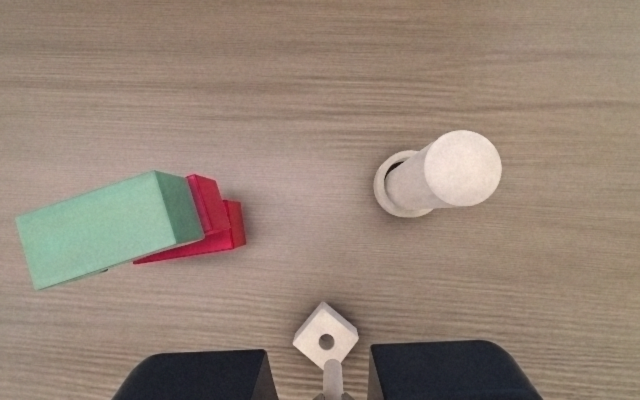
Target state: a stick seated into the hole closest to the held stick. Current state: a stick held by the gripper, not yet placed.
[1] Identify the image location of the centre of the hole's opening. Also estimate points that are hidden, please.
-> (326, 342)

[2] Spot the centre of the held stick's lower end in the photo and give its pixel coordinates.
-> (332, 366)

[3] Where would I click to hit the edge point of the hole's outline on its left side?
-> (318, 342)

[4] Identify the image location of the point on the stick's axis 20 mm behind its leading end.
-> (333, 395)

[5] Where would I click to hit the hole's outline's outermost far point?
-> (326, 350)

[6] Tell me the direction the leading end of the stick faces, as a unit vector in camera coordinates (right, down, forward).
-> [0.02, -0.11, 0.99]

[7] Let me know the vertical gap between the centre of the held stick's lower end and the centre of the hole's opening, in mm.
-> 32.9 mm

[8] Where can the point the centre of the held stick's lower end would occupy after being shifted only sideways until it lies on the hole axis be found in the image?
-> (326, 368)

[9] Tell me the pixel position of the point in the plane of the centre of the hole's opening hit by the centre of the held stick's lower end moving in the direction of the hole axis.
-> (332, 340)

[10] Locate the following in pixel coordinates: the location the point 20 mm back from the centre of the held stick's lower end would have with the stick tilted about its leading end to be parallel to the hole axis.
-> (333, 388)

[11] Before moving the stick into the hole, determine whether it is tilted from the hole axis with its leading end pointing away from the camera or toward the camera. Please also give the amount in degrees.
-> toward, 8.8 degrees

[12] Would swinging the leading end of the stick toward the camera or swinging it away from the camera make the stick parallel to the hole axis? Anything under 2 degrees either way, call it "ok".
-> away

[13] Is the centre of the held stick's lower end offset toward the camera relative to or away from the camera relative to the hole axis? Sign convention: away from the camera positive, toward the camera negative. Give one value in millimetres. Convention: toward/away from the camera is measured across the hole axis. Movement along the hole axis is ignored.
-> -0.9

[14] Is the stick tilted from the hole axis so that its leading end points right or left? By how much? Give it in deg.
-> left, 0.4 degrees

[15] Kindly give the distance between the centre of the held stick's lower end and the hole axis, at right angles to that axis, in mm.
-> 3.4 mm

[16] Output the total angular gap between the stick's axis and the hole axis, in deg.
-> 8.8 degrees
